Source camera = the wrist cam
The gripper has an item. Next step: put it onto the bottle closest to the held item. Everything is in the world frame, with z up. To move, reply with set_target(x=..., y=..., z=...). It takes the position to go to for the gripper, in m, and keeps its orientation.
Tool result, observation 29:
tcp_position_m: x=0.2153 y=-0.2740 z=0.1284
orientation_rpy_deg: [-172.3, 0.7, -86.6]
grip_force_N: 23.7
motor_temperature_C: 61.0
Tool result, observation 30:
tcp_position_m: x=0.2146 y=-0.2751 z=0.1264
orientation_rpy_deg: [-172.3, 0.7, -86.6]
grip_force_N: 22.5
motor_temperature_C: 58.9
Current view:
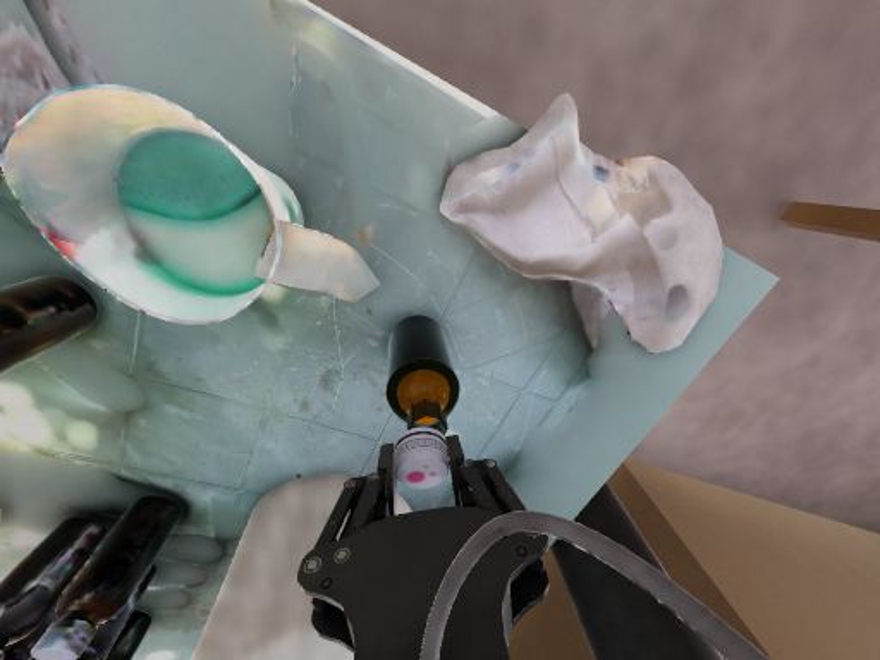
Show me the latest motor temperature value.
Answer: 58.9 C
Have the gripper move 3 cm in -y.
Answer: set_target(x=0.2146, y=-0.3051, z=0.1264)
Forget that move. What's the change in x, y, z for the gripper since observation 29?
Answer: x=-0.0007 y=-0.0011 z=-0.0020
